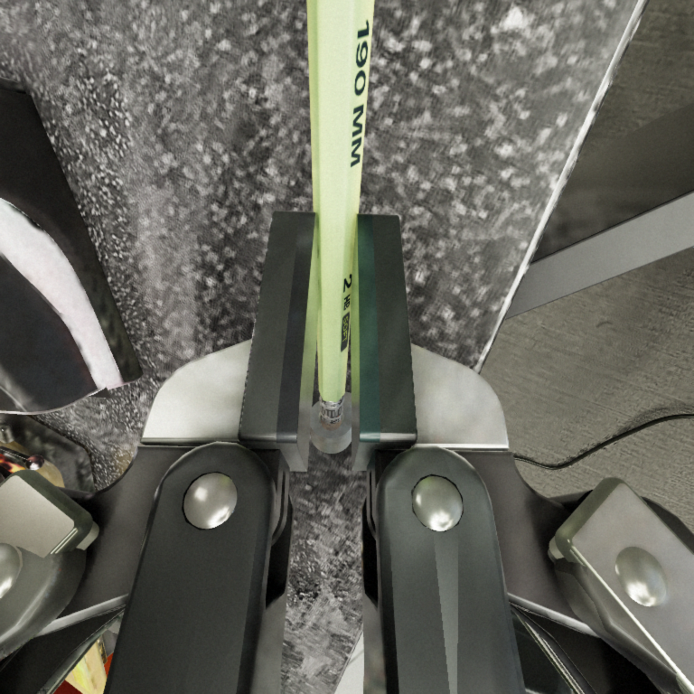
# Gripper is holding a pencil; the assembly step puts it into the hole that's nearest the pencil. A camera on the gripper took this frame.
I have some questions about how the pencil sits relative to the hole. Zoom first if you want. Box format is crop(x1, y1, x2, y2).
crop(260, 370, 410, 520)
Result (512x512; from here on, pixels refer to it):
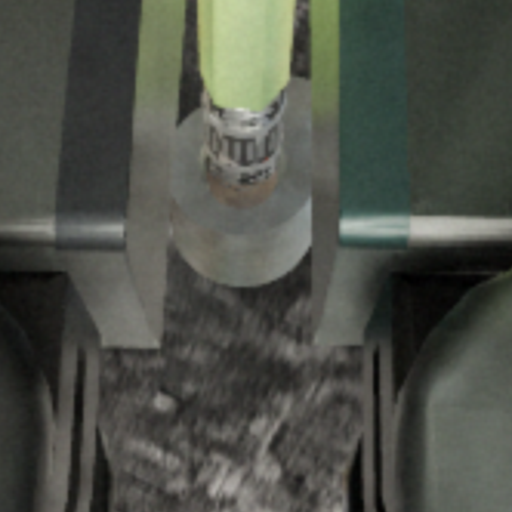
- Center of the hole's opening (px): [242, 162]
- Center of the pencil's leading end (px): [241, 179]
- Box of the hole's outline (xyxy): [198, 124, 285, 202]
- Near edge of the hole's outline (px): [243, 203]
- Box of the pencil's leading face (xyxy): [206, 147, 276, 211]
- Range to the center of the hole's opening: 14.3 cm
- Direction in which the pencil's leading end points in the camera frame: [-0.04, 0.62, 0.78]
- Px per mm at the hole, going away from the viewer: 8.2
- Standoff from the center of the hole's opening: 16 mm
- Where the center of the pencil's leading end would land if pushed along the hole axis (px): [243, 243]
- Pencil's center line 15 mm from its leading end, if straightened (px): [239, 103]
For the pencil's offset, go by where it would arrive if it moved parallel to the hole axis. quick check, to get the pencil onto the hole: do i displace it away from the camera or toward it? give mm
away from the camera, 9 mm
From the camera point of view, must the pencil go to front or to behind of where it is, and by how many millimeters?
To behind, 9 mm
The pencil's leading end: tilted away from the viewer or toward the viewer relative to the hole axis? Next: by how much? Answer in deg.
1° toward
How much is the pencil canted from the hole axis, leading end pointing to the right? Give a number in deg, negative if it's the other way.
-1
